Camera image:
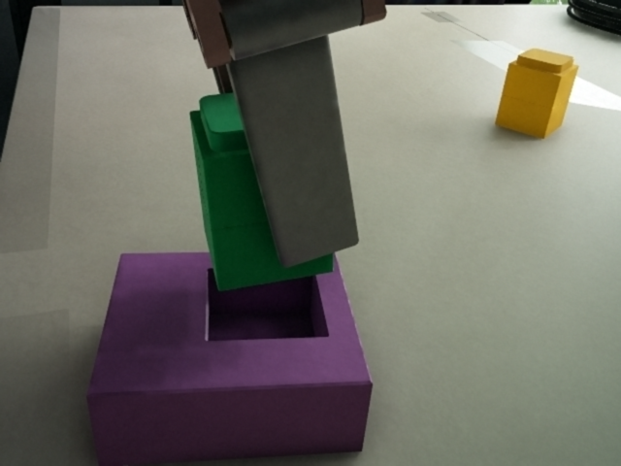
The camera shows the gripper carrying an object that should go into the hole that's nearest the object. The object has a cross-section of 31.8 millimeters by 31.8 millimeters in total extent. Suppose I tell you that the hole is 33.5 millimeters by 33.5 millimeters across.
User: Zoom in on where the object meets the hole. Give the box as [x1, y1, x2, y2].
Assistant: [180, 150, 400, 370]
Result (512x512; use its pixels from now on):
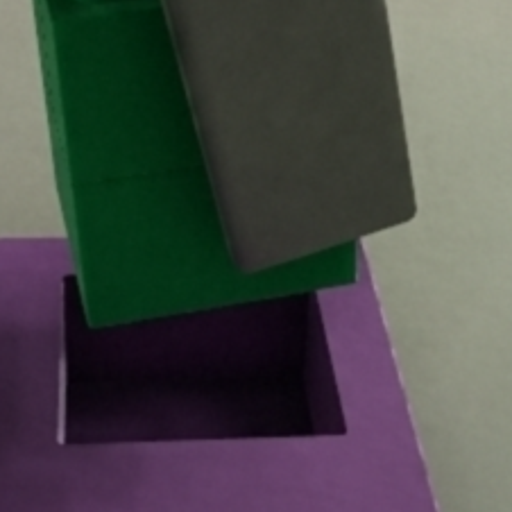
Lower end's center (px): (199, 232)
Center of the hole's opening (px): (196, 349)
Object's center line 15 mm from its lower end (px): (192, 127)
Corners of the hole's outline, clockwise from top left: (62, 274), (311, 270), (347, 434), (57, 444)
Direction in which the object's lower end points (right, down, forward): [0.02, 0.84, 0.54]
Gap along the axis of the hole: 13.4 mm
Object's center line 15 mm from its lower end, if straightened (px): (202, 127)
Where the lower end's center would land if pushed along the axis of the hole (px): (196, 318)

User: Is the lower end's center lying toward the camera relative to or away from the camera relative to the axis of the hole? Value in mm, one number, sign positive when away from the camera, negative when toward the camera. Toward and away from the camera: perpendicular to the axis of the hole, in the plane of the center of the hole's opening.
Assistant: +6.4

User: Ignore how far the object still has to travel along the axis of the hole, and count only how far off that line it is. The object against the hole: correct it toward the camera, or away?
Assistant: toward the camera

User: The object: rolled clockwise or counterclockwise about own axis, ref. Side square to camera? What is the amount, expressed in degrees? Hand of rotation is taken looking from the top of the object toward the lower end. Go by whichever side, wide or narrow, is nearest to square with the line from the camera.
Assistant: Counterclockwise, 9 degrees

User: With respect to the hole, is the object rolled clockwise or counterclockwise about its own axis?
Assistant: Counterclockwise

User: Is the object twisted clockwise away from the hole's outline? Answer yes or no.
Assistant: No

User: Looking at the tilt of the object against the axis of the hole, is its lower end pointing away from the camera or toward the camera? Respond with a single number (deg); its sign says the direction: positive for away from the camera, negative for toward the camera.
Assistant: 0
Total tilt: 5 degrees
